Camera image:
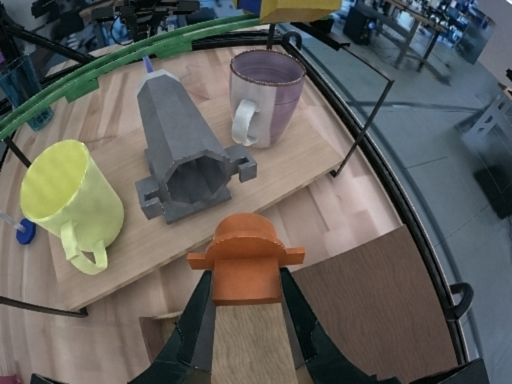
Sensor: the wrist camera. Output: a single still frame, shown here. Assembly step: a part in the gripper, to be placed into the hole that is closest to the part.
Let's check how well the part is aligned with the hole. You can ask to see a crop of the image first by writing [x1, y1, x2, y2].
[110, 100, 380, 370]
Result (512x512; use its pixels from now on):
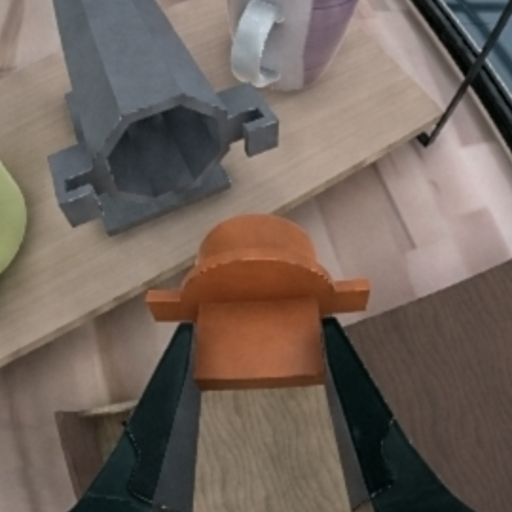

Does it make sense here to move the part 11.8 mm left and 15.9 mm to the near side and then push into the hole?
No. Swing the part's rear end 22° right and 19° to the far side, pivoting on its leading end. Then make that move, and slide it straight in.

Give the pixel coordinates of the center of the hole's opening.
x=165, y=155

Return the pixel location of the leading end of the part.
x=256, y=252

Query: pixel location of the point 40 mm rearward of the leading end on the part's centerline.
x=259, y=363

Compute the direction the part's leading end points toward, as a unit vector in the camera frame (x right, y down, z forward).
[-0.05, -0.63, 0.78]

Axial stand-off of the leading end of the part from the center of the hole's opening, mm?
40.5 mm
